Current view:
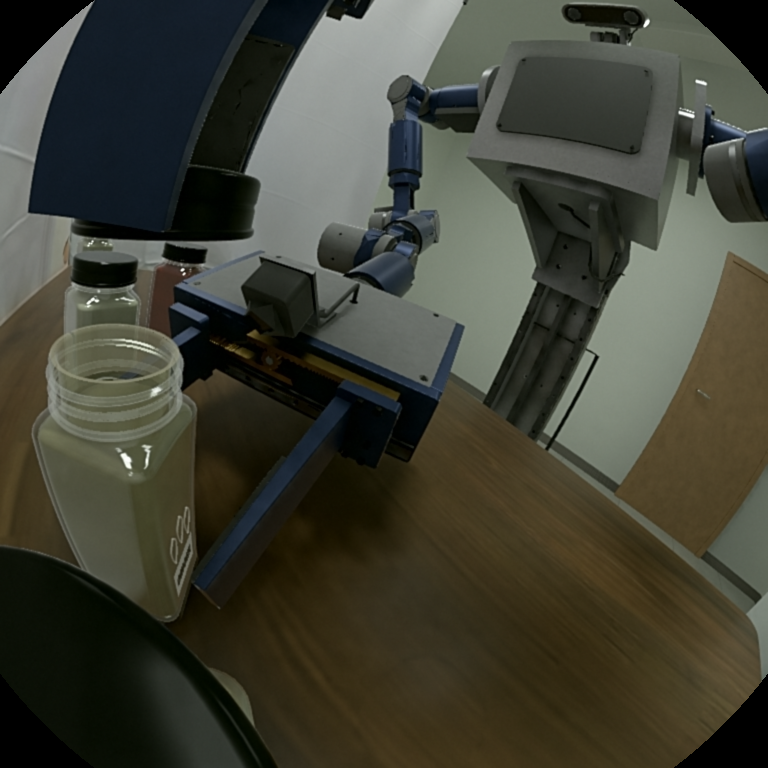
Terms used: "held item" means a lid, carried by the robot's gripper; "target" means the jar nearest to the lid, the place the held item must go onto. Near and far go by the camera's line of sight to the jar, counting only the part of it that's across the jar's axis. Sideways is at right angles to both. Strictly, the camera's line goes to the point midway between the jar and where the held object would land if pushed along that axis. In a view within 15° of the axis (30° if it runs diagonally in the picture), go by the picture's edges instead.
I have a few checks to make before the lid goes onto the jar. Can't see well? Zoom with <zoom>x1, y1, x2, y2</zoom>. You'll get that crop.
<zoom>0, 160, 370, 530</zoom>
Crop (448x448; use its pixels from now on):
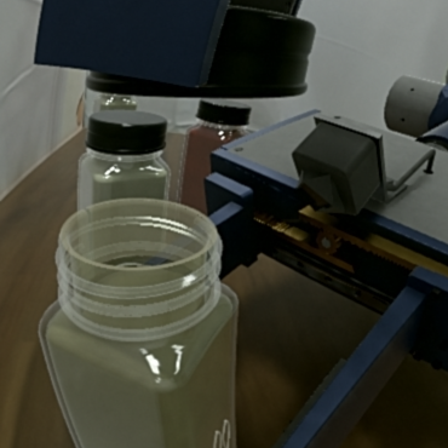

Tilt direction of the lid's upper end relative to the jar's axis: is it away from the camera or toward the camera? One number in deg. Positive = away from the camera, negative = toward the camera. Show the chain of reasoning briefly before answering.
If it were straight, the lid would be seen about 86° from end-on
It's seen about 84° from end-on
Its upper end leans 86 - 84 = 2° toward the camera, so its lower end points away from the camera
Answer: -2

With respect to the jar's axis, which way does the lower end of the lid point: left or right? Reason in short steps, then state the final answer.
Lower end at (196, 82)
10 mm back along its center line: (205, 26)
If it were straight, that would be at (211, 27)
The difference has a component of 5.7 px left
At about 5.34 px/mm, that's 5.7 / 5.34 = 1.1 mm
Its upper end leans asin(1.1 / 10) = 6° that way, so its lower end points right
Answer: Right

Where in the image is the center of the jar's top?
(138, 227)

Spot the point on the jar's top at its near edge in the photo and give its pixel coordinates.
(134, 271)

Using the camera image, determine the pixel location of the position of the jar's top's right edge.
(218, 230)

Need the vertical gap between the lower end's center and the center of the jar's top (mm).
30.1 mm

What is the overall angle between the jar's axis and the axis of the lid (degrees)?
6°
